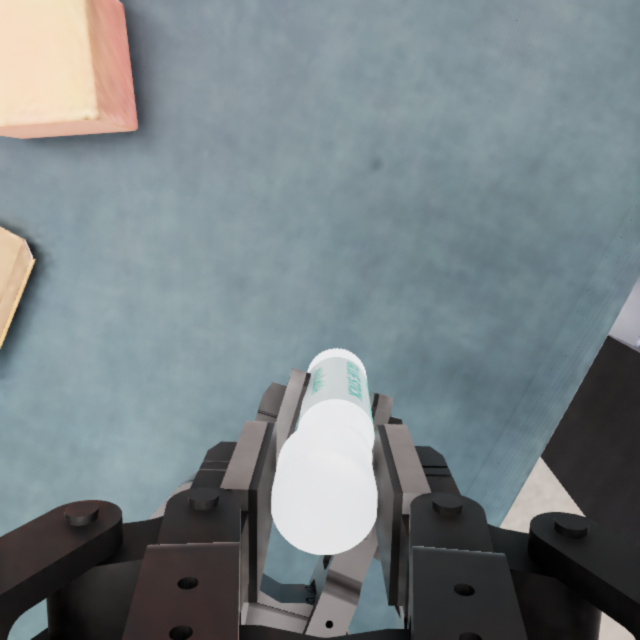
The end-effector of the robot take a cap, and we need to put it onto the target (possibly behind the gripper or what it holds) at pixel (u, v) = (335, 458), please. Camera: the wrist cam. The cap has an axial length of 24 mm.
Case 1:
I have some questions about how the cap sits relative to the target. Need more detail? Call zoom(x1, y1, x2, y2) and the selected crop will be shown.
zoom(250, 340, 430, 520)
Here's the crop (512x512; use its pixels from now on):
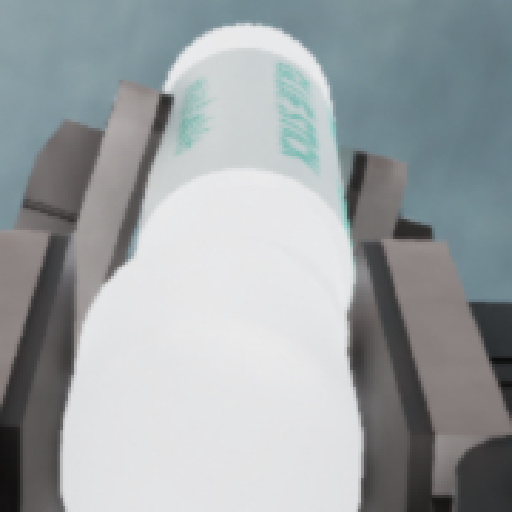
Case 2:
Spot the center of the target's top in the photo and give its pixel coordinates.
[242, 337]
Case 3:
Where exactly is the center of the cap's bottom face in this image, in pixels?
[212, 362]
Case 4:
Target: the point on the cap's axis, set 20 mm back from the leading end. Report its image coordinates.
[211, 449]
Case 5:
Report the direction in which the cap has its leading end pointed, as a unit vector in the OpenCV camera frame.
[0.01, -0.13, 0.99]
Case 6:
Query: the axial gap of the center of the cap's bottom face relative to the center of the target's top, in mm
14.7 mm
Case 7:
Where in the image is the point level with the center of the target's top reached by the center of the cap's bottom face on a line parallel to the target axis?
[215, 299]
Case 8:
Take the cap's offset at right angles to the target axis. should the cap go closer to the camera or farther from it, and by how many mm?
farther from the camera, 3.7 mm
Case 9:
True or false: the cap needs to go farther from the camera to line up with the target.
True
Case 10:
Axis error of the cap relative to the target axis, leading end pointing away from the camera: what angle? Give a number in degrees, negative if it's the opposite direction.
4
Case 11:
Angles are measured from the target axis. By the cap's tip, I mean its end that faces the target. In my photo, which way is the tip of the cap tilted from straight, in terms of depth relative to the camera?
Away from the camera
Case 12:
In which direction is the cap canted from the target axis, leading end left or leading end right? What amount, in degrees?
Left, 1°
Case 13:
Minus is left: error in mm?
-2.7 mm
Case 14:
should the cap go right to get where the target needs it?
yes
